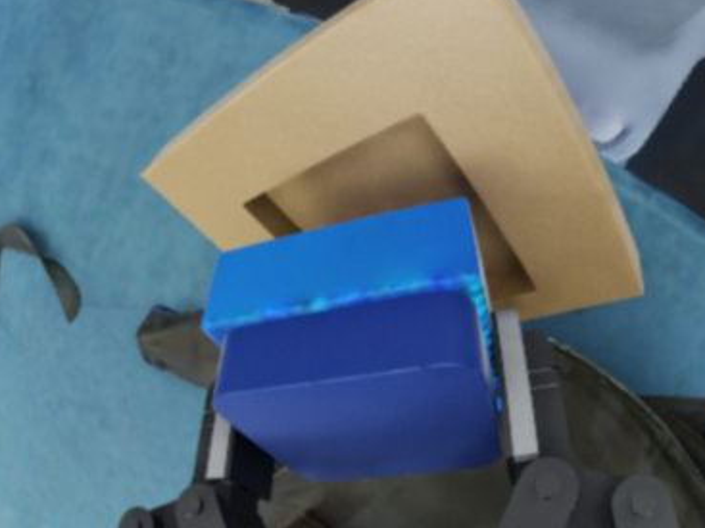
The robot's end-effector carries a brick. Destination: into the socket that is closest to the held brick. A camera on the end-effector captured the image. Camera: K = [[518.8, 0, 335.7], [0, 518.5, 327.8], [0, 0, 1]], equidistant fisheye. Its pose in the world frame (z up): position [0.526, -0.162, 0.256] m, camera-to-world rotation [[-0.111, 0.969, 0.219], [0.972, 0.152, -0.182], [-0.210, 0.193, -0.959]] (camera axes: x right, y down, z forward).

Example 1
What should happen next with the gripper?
Swing the brick's rear end 14° left, pivoting on its leading end. Turn it 19° counterclockwise, as seen from its rear end. Then guide it straight in.
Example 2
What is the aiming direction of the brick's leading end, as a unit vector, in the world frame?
[-0.68, -0.18, -0.71]
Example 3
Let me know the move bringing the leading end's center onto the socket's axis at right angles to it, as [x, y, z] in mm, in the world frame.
[-0.2, -0.7, 0.1]
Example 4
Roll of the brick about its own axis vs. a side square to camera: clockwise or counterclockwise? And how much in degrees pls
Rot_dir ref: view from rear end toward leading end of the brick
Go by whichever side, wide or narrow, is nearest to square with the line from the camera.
counterclockwise, 18°
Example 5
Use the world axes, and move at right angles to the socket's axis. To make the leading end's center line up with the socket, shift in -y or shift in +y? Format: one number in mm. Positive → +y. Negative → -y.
-0.7
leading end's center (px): x=373, y=301
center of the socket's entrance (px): x=388, y=244
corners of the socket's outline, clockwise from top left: x=241, y=204, x=420, y=111, x=537, y=290, x=367, y=330
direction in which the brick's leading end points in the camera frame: [0.05, -0.83, 0.56]
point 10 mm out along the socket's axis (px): x=381, y=268
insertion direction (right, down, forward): [0.29, -0.79, 0.54]
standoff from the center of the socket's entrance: 22.4 mm
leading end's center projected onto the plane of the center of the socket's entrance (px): x=391, y=245
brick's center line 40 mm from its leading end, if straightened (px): x=330, y=428
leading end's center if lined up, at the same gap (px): x=370, y=300
